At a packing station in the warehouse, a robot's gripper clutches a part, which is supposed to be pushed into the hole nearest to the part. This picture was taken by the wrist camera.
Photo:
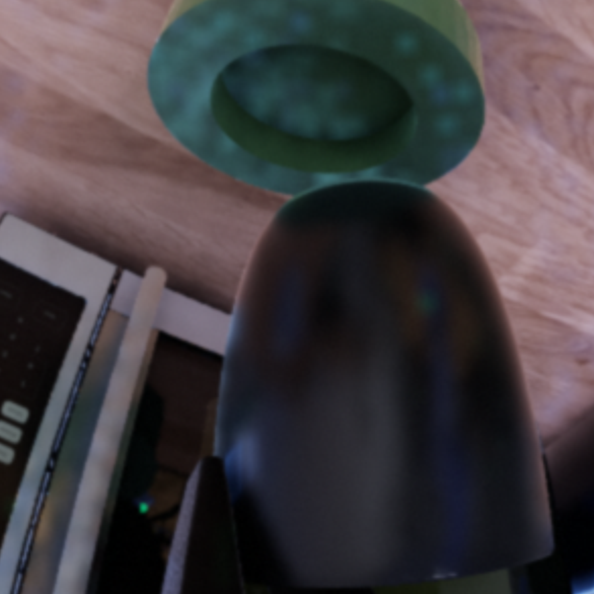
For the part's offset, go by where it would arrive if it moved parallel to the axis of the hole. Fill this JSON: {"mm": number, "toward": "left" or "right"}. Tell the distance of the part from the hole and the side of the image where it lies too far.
{"mm": 21, "toward": "right"}

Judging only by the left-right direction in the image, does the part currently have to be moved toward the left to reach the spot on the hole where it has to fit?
Yes
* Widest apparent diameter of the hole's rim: 208 px
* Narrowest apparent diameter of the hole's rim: 126 px
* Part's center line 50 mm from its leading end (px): (372, 386)
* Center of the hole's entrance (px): (312, 118)
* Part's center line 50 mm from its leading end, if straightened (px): (345, 388)
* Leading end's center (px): (361, 229)
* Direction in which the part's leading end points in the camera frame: [-0.04, -0.82, 0.57]

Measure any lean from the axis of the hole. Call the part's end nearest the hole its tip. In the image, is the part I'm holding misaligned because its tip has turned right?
No

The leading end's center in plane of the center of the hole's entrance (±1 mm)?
No
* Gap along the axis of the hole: 39 mm
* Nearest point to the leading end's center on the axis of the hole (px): (295, 217)
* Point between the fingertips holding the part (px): (227, 475)

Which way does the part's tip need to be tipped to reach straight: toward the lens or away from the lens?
Toward the lens, by 5°.

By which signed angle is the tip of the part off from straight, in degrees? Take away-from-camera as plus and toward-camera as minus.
+5°

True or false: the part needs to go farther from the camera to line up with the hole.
False

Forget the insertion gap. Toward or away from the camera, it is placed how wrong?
Too far away from the camera
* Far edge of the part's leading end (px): (353, 271)
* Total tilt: 10°
